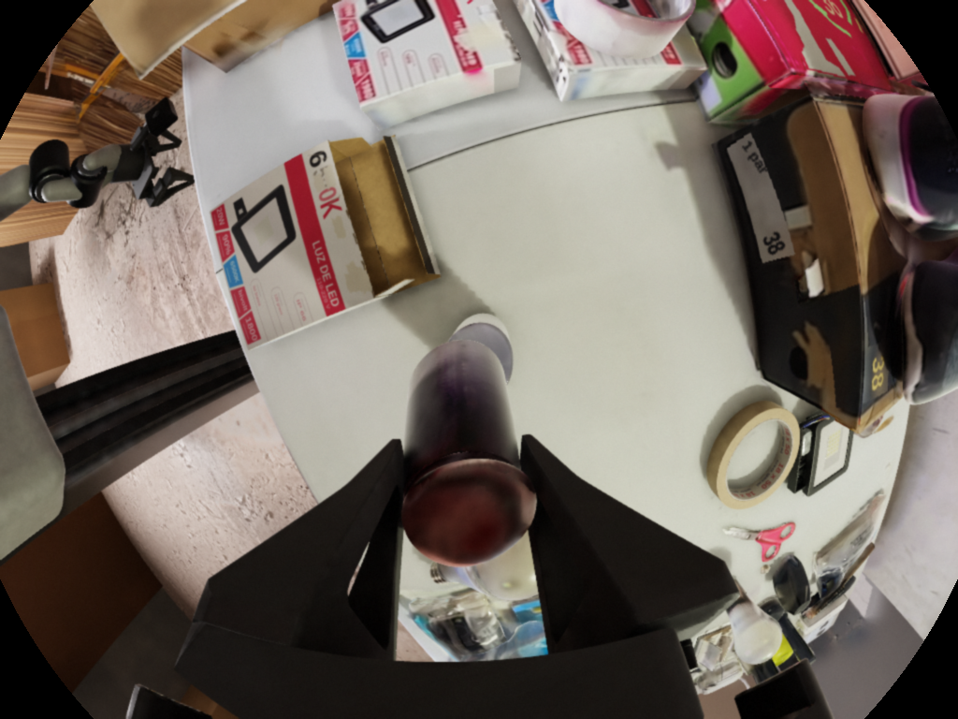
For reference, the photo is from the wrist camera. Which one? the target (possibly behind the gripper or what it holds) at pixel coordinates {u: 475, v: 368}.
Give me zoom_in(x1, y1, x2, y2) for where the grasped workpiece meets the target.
zoom_in(260, 270, 570, 580)
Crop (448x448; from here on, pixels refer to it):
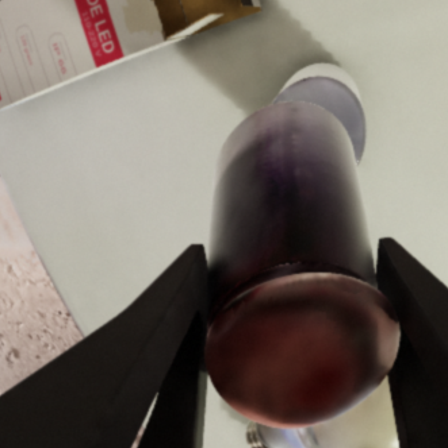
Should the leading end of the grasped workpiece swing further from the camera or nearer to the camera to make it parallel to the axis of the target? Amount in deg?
12° further
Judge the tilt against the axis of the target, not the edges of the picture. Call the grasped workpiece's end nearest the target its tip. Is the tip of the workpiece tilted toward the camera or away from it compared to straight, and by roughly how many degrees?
Toward the camera, 12°
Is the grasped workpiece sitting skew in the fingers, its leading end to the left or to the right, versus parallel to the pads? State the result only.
left
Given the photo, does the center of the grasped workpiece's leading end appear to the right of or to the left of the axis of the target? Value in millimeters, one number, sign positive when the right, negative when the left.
-5.9
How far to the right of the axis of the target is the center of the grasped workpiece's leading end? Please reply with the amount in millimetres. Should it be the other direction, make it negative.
-5.9
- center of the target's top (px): (311, 142)
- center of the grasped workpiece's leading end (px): (283, 177)
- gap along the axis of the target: 42.6 mm
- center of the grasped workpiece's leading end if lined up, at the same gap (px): (303, 179)
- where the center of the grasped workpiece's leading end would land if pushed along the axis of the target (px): (295, 140)
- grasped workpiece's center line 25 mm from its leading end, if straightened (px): (272, 210)
